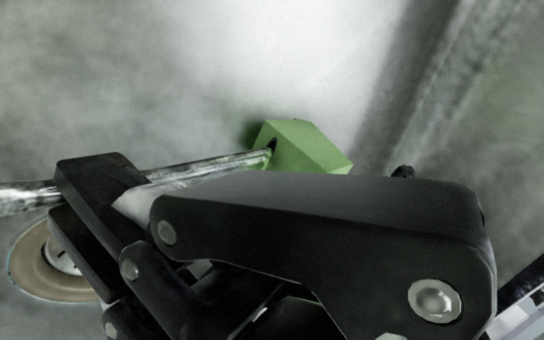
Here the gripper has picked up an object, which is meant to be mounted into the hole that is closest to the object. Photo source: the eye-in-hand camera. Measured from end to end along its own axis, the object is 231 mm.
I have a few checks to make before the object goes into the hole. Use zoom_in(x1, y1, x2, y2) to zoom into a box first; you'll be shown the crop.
zoom_in(140, 100, 300, 260)
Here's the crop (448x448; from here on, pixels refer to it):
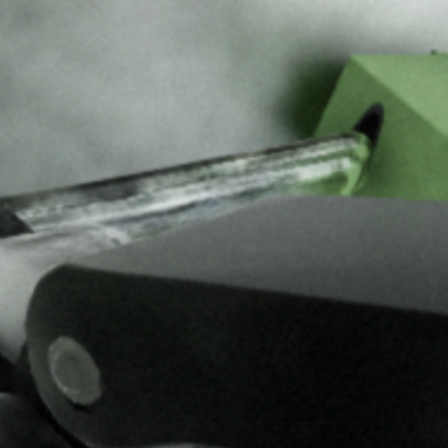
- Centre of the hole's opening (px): (354, 156)
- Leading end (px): (364, 172)
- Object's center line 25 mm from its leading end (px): (282, 185)
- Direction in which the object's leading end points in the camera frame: [0.63, -0.12, 0.77]
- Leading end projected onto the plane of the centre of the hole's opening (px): (371, 171)
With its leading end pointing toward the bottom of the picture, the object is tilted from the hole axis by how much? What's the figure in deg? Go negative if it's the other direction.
1
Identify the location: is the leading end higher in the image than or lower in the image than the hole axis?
Lower
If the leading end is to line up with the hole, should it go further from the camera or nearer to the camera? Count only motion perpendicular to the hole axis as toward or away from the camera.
Further
